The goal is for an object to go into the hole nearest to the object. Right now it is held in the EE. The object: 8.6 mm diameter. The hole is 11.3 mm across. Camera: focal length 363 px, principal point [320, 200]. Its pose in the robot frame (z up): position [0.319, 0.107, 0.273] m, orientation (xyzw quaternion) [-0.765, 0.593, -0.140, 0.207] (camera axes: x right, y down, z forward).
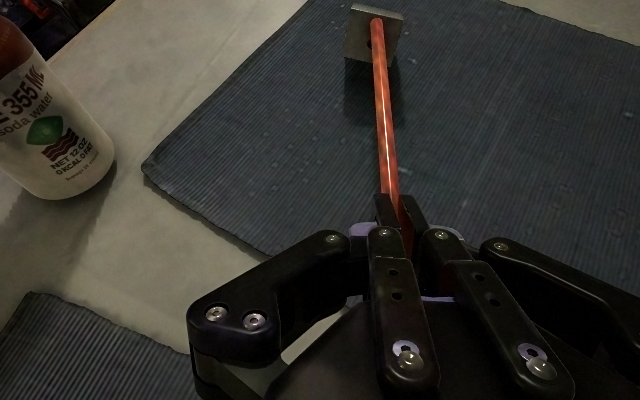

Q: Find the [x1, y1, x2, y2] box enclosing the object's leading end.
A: [370, 17, 382, 28]
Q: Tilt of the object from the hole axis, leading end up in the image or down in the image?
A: up
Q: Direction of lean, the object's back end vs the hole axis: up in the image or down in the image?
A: down
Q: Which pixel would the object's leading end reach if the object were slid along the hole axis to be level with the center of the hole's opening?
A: [376, 22]
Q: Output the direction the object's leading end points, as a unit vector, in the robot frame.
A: [0.97, 0.22, -0.08]
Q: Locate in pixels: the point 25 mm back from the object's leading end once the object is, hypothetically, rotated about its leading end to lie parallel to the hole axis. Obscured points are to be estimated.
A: [376, 28]
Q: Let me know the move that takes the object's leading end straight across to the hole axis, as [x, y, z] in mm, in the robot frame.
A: [-7.9, -0.5, -15.0]
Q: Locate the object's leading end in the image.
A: [376, 23]
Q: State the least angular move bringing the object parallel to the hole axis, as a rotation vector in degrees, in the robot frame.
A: [-6, 23, -5]
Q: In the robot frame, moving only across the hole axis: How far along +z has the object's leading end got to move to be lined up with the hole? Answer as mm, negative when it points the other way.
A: -15.0
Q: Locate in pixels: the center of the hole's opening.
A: [373, 46]
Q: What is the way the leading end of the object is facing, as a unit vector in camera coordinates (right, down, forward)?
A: [0.04, -0.83, 0.55]
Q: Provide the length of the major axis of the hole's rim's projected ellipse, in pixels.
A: 16
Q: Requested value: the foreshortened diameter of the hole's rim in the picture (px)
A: 15
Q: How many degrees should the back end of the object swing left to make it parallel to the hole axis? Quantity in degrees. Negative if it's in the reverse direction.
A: 5
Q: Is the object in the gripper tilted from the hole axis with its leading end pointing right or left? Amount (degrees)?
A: 5° left
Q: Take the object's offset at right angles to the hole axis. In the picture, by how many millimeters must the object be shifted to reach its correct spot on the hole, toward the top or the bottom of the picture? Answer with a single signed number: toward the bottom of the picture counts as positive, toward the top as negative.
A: +17.0 mm
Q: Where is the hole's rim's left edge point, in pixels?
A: [365, 46]
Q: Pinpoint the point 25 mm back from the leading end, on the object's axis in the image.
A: [378, 44]
